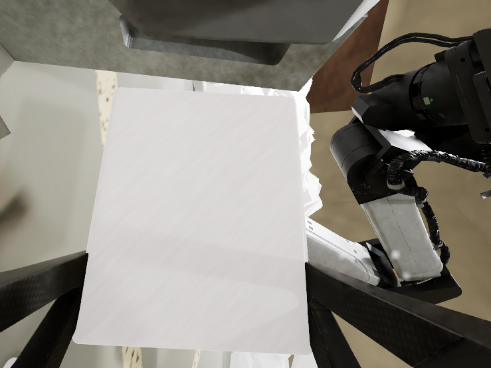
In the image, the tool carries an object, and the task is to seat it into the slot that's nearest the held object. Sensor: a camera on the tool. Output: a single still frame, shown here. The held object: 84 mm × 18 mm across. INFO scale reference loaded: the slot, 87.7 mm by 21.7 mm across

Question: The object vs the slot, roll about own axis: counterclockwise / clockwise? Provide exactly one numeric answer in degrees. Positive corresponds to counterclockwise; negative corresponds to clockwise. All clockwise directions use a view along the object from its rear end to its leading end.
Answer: 6
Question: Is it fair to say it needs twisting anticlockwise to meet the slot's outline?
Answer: No
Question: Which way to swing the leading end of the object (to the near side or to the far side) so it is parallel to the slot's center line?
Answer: far side
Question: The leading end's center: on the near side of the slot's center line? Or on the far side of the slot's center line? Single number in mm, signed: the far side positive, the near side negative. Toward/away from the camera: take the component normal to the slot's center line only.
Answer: 2.2
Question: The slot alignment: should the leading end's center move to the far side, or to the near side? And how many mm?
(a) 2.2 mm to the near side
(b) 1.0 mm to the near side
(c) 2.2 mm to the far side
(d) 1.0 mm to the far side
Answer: a
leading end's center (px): [204, 98]
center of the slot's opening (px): [206, 42]
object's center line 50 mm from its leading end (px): [199, 204]
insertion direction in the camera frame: [0.03, -0.93, 0.36]
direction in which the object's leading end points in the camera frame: [0.05, -0.96, 0.29]
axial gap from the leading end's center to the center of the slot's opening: 33.2 mm
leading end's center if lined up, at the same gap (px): [205, 96]
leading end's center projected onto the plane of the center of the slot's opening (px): [206, 45]
